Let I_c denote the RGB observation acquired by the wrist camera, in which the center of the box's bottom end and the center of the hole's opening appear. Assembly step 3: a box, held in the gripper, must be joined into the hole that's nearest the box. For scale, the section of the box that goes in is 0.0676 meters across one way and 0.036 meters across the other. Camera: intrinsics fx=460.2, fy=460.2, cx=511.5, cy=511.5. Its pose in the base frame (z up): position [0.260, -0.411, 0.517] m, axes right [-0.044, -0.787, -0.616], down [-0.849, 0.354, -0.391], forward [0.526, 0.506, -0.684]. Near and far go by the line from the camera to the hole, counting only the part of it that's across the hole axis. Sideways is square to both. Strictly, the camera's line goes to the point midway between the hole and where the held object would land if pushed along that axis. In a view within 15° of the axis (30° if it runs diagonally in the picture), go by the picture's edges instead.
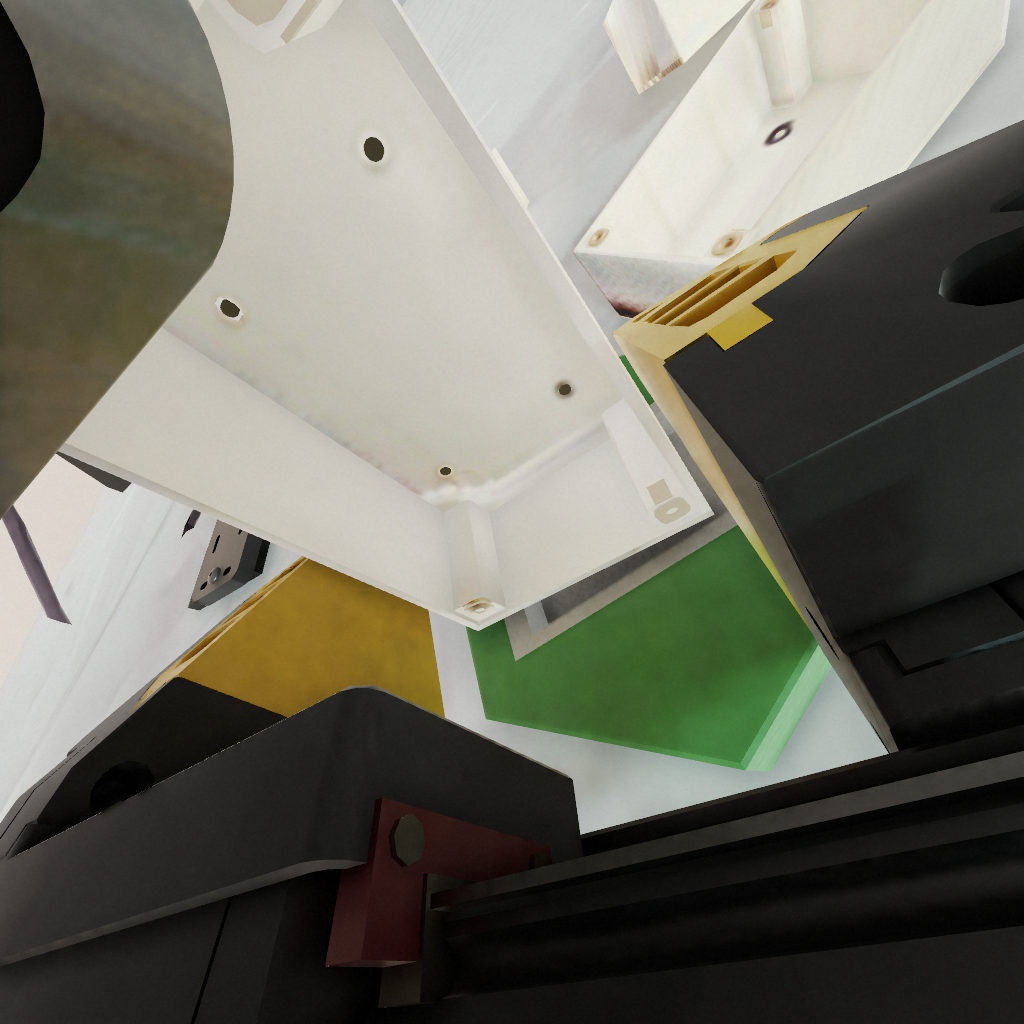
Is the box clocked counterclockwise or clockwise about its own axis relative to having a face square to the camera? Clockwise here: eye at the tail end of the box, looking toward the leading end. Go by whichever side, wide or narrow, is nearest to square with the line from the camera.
clockwise

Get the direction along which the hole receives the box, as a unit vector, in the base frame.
[0.00, 0.00, -1.00]

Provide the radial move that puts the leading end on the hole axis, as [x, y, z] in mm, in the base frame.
[4.0, -8.0, 0.0]

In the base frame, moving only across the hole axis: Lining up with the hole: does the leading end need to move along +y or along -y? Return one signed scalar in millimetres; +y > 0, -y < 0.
-8.0

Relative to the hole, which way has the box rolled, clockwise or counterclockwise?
clockwise

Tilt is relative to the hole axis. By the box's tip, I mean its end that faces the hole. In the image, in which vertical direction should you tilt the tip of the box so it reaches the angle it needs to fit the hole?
Up

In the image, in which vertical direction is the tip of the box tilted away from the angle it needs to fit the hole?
Down

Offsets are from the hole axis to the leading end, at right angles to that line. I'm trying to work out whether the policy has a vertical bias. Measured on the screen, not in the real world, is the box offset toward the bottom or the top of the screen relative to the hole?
Bottom

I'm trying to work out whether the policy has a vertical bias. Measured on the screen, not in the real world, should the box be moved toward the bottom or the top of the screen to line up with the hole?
Top

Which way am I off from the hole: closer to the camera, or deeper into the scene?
Deeper into the scene.

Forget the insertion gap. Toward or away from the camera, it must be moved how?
Toward the camera

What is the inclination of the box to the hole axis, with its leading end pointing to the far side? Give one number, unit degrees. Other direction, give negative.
1
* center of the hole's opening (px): [607, 514]
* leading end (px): [565, 522]
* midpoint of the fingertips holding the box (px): [494, 445]
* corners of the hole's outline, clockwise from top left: [499, 532], [681, 394], [764, 488], [532, 634]
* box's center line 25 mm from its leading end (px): [512, 479]
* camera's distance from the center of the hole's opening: 13.3 cm
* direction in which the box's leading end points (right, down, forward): [0.57, 0.42, 0.70]
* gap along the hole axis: 10.2 mm
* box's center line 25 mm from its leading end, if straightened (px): [508, 482]
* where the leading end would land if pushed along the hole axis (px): [584, 535]
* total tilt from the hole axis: 3°
